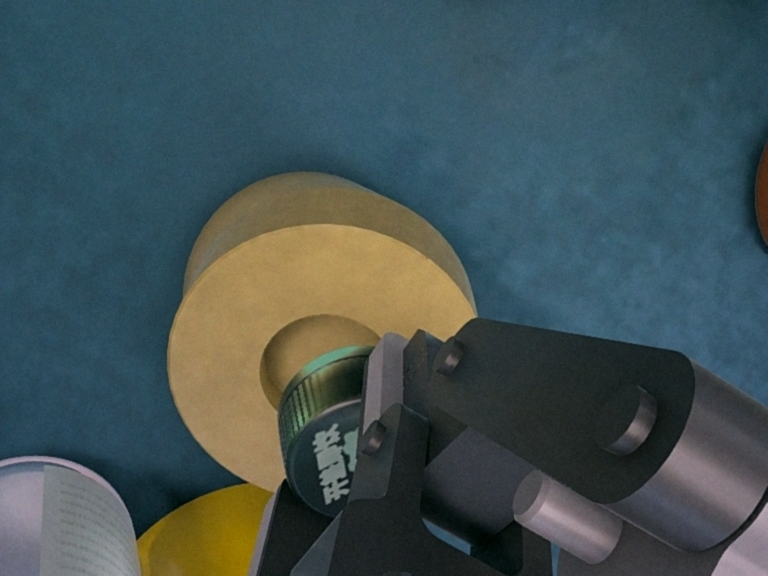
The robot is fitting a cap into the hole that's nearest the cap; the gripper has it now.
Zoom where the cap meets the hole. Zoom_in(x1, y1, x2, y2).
zoom_in(180, 116, 640, 576)
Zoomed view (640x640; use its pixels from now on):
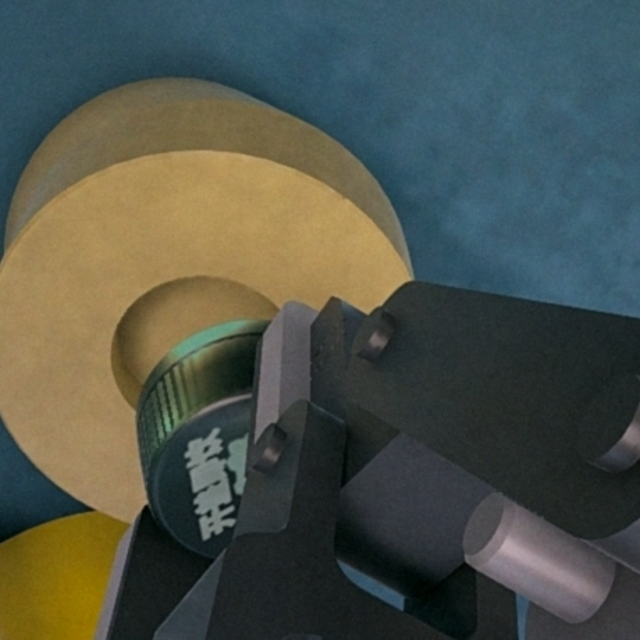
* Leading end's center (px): (241, 408)
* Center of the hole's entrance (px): (204, 359)
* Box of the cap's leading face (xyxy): [135, 317, 345, 492]
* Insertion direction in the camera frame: [-0.01, -0.42, 0.91]
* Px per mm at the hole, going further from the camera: 5.0
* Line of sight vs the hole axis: 30°
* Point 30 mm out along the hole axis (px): (194, 460)
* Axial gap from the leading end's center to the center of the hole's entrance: 34.2 mm
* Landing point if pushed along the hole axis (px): (246, 298)

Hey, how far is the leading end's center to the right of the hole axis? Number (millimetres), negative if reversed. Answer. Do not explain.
6.4

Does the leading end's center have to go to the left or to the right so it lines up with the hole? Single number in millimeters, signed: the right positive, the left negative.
-6.4

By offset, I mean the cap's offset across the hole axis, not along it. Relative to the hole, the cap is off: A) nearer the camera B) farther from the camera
A

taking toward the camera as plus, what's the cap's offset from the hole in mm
+12.4 mm

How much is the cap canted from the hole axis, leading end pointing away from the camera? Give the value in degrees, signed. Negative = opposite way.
-4

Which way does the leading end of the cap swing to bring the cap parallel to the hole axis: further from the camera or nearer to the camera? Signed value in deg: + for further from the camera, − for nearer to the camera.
4

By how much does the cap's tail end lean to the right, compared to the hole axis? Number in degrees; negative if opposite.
12

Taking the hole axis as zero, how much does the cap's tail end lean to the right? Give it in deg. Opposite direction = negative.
12
